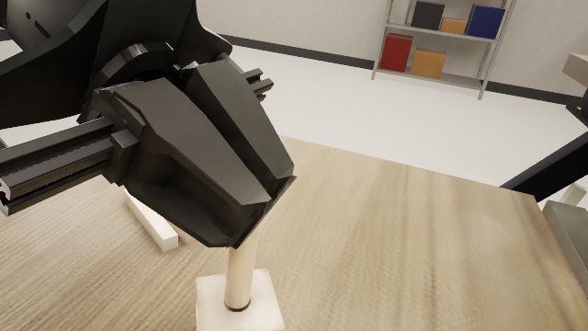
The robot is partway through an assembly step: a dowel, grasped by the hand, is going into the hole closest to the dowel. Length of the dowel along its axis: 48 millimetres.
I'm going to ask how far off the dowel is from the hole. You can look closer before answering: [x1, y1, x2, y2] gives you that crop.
[190, 210, 300, 320]
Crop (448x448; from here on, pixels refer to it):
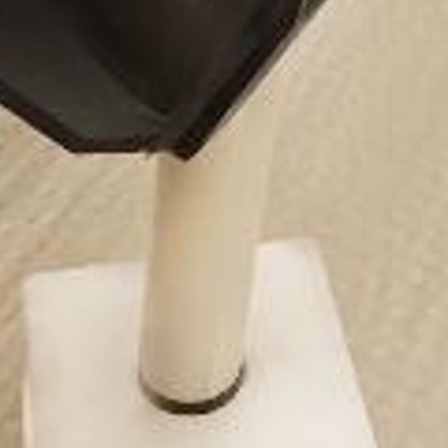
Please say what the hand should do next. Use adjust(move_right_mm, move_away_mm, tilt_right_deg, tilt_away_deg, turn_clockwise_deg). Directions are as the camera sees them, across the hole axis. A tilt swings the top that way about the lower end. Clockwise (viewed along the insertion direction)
adjust(0.2, 0.4, -2, 3, 0)
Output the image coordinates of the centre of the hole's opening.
[191, 370]
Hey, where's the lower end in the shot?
[189, 361]
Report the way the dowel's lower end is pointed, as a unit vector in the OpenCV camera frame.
[-0.16, 0.85, 0.51]
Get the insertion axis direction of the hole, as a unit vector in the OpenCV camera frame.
[-0.11, 0.88, 0.47]
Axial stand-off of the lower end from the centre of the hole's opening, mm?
1.6 mm
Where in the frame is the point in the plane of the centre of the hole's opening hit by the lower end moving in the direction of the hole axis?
[188, 374]
